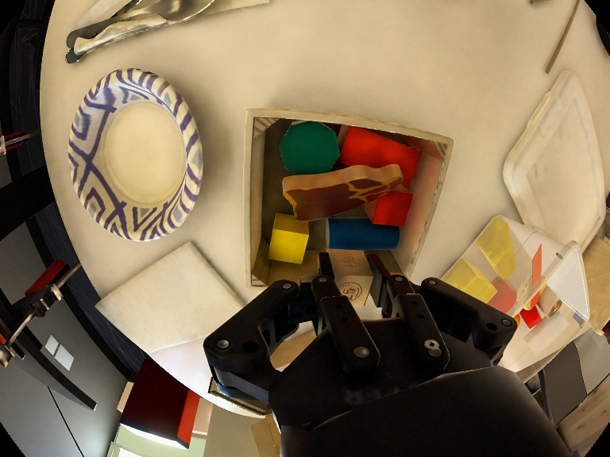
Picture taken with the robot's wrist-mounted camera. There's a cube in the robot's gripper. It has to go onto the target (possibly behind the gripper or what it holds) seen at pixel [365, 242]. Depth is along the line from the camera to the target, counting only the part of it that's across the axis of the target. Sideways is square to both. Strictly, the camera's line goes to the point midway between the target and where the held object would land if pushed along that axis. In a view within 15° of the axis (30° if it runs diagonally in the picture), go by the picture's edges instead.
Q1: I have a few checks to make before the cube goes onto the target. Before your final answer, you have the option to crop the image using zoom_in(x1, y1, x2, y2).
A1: zoom_in(200, 180, 450, 430)
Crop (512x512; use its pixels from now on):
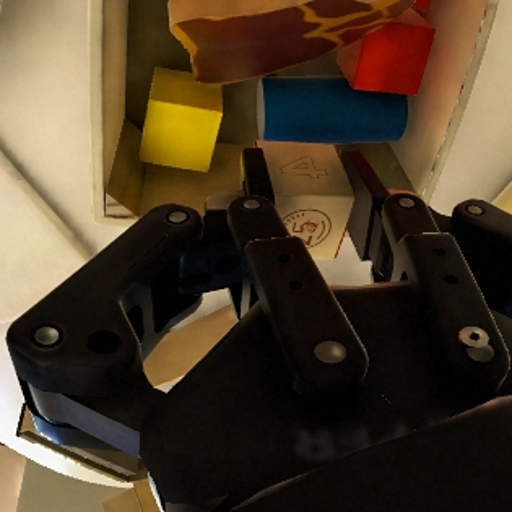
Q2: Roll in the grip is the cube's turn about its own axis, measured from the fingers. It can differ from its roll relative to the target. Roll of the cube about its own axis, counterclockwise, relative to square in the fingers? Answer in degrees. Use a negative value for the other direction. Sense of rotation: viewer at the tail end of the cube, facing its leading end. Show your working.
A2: Across its leading end, its midline runs from [248, 172] to [326, 175]
Square in the fingers, that would run from [247, 174] to [327, 172]
So it's rolled about 5° clockwise
So: -5
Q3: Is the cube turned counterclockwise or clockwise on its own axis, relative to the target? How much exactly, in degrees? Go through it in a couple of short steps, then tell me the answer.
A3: Across its leading end, its midline runs from [248, 172] to [326, 175]
Matched to the target, that would run from [247, 175] to [327, 172]
So it's rolled about 6° clockwise
So: clockwise, 6°
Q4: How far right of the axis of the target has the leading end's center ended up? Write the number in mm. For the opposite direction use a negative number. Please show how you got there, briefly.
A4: Leading end at [288, 174], target at [338, 127]
Gap along the axis ≈ 24.0 mm
Pushed straight on, it lands at [279, 139]
Its miss has a component of 59.6 px left
Scale that way ≈ 2.46 px/mm
Offset = 59.6 / 2.46 = 24.2 mm
So: -24.2
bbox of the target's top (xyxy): [263, 114, 409, 141]
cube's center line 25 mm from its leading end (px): [299, 220]
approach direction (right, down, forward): [-0.02, -0.47, 0.88]
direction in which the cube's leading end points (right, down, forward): [-0.04, -0.49, 0.87]
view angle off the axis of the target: 34°
